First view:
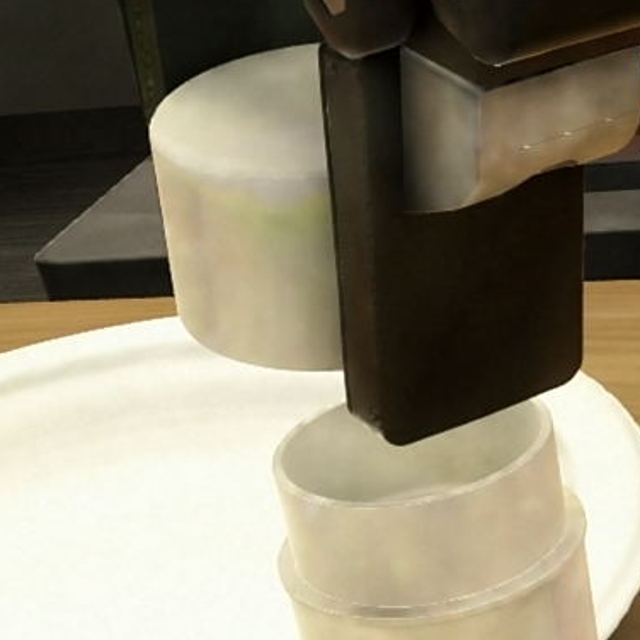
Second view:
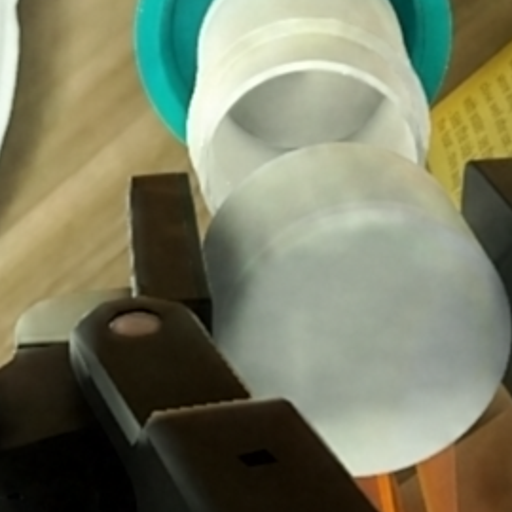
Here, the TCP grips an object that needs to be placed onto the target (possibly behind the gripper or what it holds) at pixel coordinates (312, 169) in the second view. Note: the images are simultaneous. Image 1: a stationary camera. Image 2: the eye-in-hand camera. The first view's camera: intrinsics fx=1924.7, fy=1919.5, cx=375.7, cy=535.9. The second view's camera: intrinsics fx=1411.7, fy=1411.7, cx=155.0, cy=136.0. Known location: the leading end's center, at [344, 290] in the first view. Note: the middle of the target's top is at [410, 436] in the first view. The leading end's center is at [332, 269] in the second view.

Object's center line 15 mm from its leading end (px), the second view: [358, 329]
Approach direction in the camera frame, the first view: [0.18, 0.86, 0.48]
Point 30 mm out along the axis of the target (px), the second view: [327, 279]
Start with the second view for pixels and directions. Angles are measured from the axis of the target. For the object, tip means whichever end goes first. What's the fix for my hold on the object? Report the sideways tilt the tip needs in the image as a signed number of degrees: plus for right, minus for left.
7.2°
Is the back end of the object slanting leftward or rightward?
It slants rightward.
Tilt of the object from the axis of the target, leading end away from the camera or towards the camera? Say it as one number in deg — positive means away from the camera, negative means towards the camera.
0.7
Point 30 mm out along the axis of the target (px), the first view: [359, 163]
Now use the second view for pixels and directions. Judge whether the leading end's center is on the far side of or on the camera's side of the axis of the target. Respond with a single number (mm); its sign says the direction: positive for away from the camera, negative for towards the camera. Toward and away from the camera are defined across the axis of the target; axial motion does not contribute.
5.0
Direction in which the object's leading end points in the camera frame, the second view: [-0.07, -0.35, 0.93]
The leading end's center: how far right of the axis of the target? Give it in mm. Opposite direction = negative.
0.7
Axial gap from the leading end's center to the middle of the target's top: 18.7 mm
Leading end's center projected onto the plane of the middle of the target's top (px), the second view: [322, 202]
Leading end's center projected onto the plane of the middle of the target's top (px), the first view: [377, 457]
